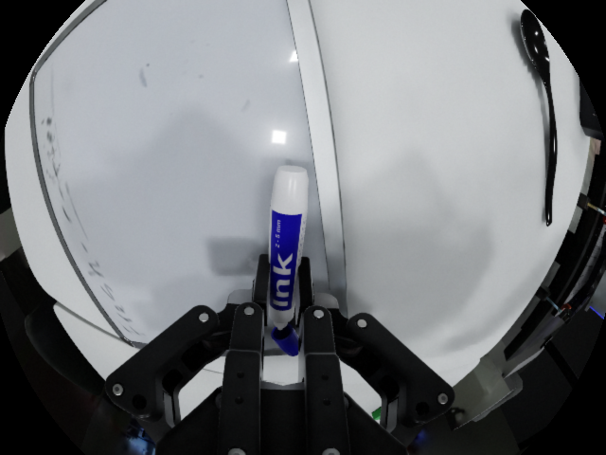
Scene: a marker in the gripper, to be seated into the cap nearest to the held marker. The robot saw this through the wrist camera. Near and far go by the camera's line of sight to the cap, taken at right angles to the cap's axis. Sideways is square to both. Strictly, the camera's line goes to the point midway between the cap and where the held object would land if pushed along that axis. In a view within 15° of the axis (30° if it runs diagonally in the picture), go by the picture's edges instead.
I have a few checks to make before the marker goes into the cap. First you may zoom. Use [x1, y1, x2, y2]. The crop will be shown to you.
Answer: [220, 270, 320, 370]
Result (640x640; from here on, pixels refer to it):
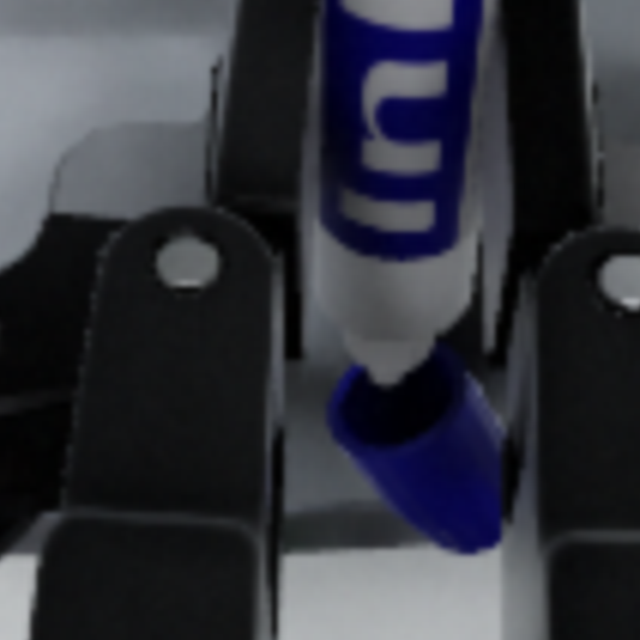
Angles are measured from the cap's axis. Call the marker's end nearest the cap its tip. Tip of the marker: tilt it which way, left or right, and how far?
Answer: 19.7° to the right
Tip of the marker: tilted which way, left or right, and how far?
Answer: 19.7° to the left
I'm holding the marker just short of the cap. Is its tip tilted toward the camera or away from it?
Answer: Away from the camera.
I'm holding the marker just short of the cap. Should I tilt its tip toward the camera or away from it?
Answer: Toward the camera.
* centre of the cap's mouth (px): (396, 397)
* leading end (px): (386, 372)
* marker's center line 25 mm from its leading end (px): (394, 241)
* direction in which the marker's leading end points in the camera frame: [-0.11, 0.87, 0.48]
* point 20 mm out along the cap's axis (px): (326, 294)
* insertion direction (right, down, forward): [0.33, 0.85, 0.40]
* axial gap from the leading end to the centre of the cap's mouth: 4 mm
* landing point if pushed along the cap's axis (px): (401, 393)
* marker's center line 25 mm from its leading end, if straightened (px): (295, 233)
